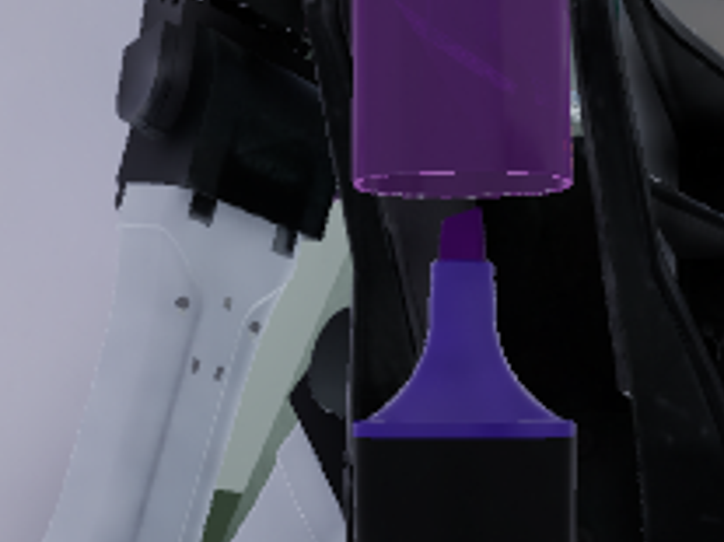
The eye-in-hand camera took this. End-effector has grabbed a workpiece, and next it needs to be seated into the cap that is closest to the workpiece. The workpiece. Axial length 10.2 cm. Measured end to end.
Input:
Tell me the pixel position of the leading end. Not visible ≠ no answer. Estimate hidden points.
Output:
(462, 208)
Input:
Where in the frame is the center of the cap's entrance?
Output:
(462, 185)
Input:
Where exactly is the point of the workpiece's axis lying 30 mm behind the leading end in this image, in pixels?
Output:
(464, 454)
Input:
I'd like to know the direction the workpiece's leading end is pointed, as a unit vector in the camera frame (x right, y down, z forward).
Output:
[0.00, -1.00, -0.09]
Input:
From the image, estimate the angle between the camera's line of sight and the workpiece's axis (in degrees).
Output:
81°
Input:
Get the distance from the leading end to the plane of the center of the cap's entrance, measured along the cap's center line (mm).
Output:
3.0 mm
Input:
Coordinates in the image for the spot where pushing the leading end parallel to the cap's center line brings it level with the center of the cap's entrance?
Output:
(462, 182)
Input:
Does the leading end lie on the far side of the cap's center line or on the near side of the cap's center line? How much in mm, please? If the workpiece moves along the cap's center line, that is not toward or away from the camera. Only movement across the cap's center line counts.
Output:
Can't tell exactly from this view: probably between 7.0 mm to the near side and 3.0 mm to the far side. I'd look again from closer, or from another side.
